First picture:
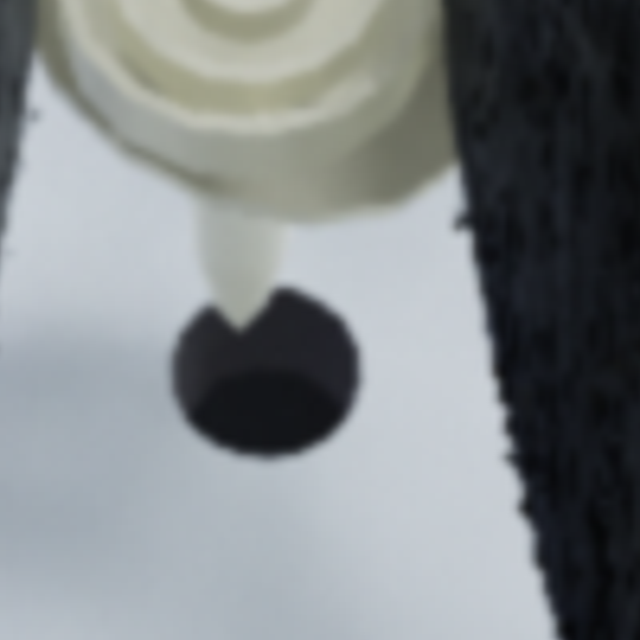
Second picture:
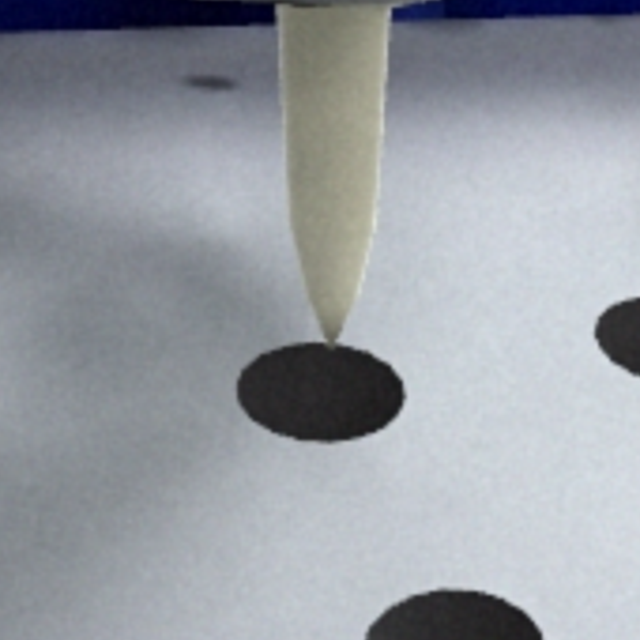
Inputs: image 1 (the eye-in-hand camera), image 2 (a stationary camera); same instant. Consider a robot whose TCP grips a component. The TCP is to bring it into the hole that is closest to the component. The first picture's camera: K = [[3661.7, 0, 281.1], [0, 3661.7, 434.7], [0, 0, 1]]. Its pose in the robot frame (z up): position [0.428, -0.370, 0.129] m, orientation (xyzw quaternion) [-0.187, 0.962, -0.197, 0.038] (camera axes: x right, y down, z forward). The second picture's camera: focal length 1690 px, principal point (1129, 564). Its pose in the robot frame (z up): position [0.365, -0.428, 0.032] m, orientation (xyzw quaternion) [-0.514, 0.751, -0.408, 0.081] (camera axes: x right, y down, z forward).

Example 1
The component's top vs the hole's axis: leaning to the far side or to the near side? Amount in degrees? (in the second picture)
near side, 1 deg
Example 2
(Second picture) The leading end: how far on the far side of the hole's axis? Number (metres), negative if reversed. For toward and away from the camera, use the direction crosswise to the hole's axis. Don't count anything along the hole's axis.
0.0021
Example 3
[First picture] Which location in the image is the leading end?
(238, 330)
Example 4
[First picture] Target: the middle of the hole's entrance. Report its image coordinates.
(266, 371)
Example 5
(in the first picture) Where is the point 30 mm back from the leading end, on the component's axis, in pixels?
(245, 54)
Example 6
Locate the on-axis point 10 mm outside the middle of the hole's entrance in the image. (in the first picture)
(265, 291)
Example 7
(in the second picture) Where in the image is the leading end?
(331, 352)
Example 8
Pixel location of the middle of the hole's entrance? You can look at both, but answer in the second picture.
(322, 391)
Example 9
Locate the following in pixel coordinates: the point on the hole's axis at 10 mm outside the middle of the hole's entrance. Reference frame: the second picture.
(320, 270)
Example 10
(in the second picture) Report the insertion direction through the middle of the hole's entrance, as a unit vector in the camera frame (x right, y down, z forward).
[-0.30, 0.69, 0.65]
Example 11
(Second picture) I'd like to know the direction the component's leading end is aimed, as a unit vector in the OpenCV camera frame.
[-0.32, 0.68, 0.66]
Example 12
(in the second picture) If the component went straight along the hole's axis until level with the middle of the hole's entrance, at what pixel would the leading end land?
(331, 371)
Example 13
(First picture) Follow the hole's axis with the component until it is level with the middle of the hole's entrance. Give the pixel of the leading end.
(238, 343)
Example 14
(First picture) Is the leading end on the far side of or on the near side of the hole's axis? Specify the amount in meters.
far side, 0.0016 m
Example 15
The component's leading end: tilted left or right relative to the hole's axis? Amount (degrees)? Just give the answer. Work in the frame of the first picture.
left, 1 deg
